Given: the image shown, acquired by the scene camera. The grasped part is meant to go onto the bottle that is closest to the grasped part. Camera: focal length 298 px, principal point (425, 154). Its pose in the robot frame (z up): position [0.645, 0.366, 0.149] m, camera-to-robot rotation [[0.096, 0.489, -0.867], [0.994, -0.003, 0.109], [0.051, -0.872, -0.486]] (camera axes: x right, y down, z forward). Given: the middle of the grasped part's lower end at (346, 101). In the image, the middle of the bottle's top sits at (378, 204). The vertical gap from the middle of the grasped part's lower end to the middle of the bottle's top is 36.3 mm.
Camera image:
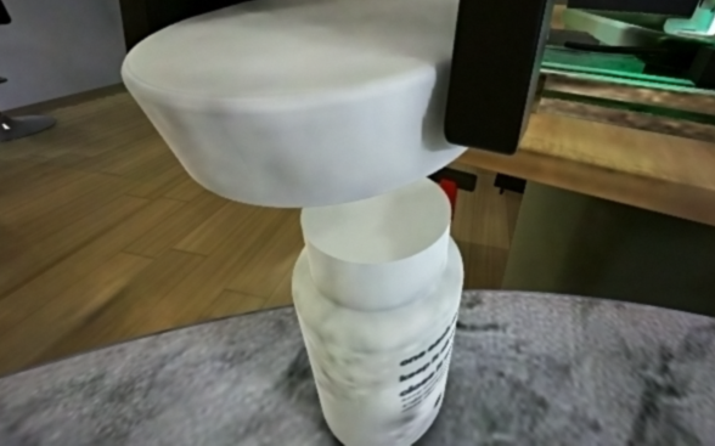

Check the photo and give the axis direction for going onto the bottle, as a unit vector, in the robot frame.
[0.00, 0.00, -1.00]
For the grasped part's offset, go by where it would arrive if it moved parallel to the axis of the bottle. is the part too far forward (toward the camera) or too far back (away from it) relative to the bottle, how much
too far forward, 17.3 mm
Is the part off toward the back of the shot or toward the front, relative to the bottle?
Toward the front
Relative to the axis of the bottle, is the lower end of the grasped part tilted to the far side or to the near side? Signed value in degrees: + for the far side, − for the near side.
9
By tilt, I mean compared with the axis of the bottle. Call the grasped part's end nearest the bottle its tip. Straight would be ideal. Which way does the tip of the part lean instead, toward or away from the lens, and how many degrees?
Away from the lens, 9°
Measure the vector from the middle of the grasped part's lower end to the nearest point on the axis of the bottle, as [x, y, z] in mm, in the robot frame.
[-17.8, 3.6, 0.0]
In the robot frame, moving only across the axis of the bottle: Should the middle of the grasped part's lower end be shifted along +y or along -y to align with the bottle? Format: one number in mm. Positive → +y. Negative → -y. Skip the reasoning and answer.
3.6
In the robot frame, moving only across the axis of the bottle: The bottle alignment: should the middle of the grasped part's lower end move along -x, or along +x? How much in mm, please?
17.8 mm -x
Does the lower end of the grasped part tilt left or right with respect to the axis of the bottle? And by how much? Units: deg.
7° right
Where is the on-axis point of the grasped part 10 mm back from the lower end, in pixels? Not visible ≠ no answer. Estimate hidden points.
(332, 39)
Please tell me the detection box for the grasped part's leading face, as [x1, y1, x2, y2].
[182, 50, 490, 209]
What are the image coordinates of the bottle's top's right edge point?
(449, 198)
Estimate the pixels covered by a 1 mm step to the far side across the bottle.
2.3
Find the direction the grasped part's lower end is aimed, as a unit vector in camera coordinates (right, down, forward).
[0.04, 0.77, 0.63]
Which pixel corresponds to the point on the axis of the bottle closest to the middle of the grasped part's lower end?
(374, 74)
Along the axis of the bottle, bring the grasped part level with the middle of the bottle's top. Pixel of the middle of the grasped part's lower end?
(359, 255)
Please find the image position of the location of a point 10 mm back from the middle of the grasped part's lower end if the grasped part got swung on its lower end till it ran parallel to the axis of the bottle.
(341, 37)
